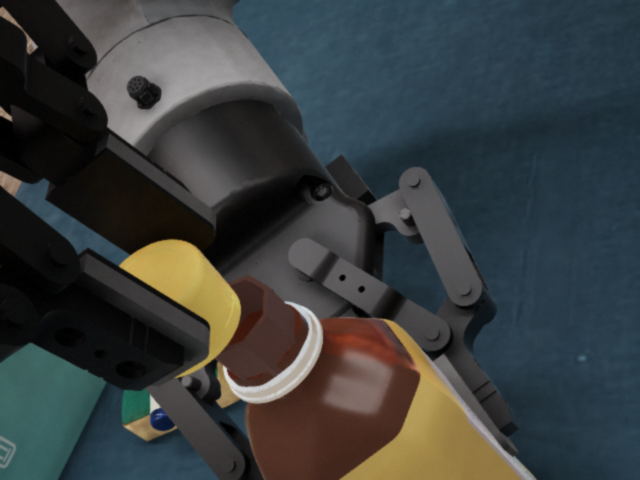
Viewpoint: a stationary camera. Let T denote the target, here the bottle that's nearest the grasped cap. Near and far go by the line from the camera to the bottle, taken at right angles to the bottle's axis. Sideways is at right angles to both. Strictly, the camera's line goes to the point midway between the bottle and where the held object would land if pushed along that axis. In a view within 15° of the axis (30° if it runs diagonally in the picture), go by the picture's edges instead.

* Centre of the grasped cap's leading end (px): (189, 329)
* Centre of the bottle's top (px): (230, 314)
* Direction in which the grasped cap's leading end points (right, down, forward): [0.40, 0.61, 0.68]
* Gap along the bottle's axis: 9 mm
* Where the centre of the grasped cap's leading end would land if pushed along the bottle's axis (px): (209, 347)
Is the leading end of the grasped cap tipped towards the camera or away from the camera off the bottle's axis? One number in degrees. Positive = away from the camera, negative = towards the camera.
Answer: +4.2
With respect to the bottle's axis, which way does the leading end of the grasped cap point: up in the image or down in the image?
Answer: Down
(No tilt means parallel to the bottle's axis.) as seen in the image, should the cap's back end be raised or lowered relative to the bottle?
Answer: it should be lowered.
